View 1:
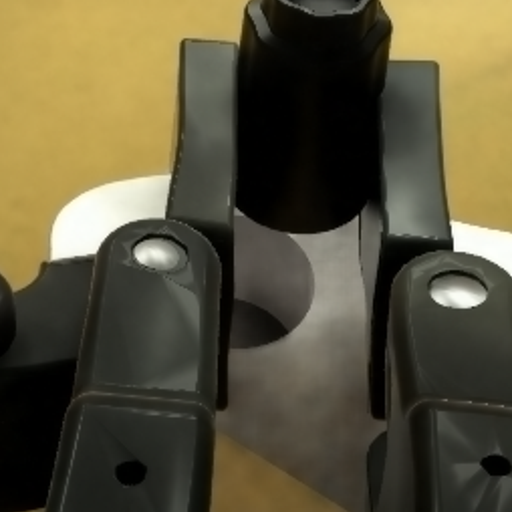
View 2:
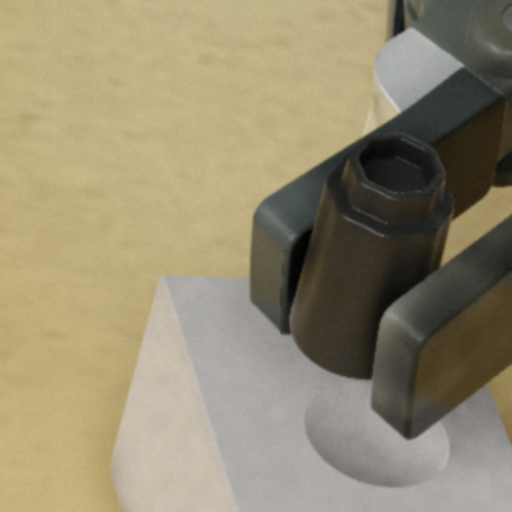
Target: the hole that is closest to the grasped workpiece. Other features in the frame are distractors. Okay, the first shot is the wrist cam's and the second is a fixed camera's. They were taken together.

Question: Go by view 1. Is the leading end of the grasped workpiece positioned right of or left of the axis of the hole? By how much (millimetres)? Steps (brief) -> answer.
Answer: Bottom at [296, 181], hole at [234, 279]
Gap along the axis ≈ 15.2 mm
Pushed straight in, it lands at [283, 260]
Its miss has a component of 45.6 px right
Scale that way ≈ 8.37 px/mm
Offset = 45.6 / 8.37 = 5.4 mm
Answer: right, 5.4 mm

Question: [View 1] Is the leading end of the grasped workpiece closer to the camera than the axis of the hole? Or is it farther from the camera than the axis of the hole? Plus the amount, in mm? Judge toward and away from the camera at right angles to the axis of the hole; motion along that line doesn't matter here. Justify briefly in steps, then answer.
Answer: View 1: bottom at [296, 181], hole at [234, 279]
View 2: bottom at [355, 331], hole at [377, 434]
Let g be the gap along the axis, d the offset away from view 1's camera, and s the offset to the right in view 1
s ≈ 5.4 mm
In view 1 it looks 12.0 mm out along the axis: 0.58 g + 0.81 d - 0.02 s = 12.0
In view 2 it looks 11.4 mm out along the axis: 0.75 g - 0.53 d + 0.39 s = 11.4
Solving: g = 15.2 mm, d = 4.0 mm
Answer: farther, 4.0 mm

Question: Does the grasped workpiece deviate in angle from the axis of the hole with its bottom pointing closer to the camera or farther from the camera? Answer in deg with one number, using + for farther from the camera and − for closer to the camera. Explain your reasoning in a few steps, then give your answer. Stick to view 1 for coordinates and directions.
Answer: Bottom at [296, 181]
20 mm back along its center line: [314, 49]
If it were straight, that would be at [316, 64]
The difference has a component of 14.9 px farther from the camera
At about 6.86 px/mm, that's 14.9 / 6.86 = 2.2 mm
Its top leans asin(2.2 / 20) = 6° that way, so its bottom points closer to the camera
Answer: -6

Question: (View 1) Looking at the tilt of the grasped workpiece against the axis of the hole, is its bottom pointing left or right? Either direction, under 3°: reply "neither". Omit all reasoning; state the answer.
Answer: neither
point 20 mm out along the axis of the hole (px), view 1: [248, 174]
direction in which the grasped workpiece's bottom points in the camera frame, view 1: [-0.08, 0.76, 0.65]
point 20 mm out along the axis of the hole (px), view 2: [416, 320]
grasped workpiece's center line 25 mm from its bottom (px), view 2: [391, 189]
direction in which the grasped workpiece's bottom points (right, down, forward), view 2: [-0.14, 0.68, 0.72]
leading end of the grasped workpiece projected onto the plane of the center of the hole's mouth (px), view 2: [327, 417]
